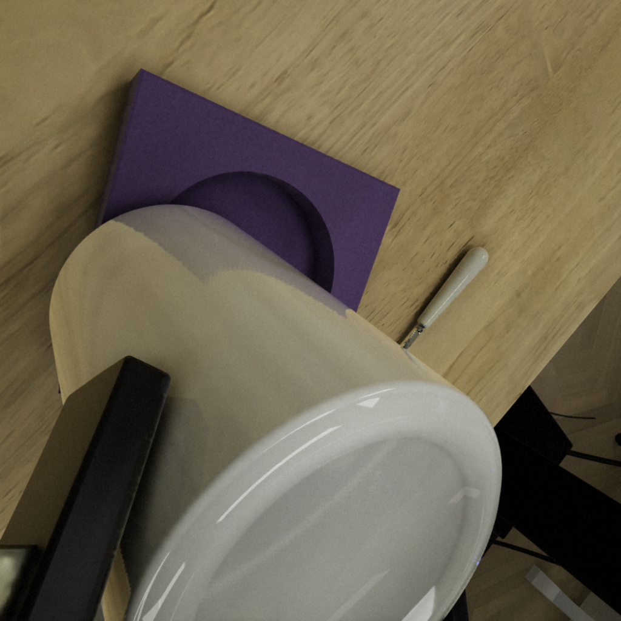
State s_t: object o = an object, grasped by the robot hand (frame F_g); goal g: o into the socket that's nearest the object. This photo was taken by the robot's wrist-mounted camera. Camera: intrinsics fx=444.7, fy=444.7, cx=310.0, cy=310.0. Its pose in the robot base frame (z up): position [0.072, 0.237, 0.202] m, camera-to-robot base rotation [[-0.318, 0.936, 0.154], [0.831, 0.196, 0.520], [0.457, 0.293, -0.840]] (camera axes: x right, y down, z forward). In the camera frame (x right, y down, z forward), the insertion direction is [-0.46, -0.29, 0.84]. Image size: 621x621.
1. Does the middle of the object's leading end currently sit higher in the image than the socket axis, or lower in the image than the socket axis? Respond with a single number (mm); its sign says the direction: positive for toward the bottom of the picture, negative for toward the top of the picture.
9.8

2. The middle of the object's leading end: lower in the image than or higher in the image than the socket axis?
lower

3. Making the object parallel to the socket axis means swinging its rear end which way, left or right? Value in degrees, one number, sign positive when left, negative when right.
1

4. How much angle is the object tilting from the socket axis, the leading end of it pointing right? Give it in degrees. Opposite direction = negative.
-1

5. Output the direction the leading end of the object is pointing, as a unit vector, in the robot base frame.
[-0.03, -0.03, -1.00]

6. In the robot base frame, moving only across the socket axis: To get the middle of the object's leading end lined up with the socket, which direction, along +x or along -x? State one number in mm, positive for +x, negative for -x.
-20.3

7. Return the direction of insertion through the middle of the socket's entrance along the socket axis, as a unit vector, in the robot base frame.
[0.00, 0.00, -1.00]

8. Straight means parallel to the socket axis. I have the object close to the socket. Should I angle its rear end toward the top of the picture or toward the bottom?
Top

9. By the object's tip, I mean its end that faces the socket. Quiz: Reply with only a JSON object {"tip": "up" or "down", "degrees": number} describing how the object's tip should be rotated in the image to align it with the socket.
{"tip": "down", "degrees": 2}

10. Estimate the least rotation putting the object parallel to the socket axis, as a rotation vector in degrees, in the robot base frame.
[2, -1, 0]

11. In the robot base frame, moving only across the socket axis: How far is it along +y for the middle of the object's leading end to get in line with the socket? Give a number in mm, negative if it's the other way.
25.5
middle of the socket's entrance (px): (245, 279)
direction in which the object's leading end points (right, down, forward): [-0.47, -0.32, 0.82]
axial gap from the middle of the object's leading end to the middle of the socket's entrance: 2.6 mm
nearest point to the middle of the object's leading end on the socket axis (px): (248, 280)
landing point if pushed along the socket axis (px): (172, 312)
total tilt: 2 degrees
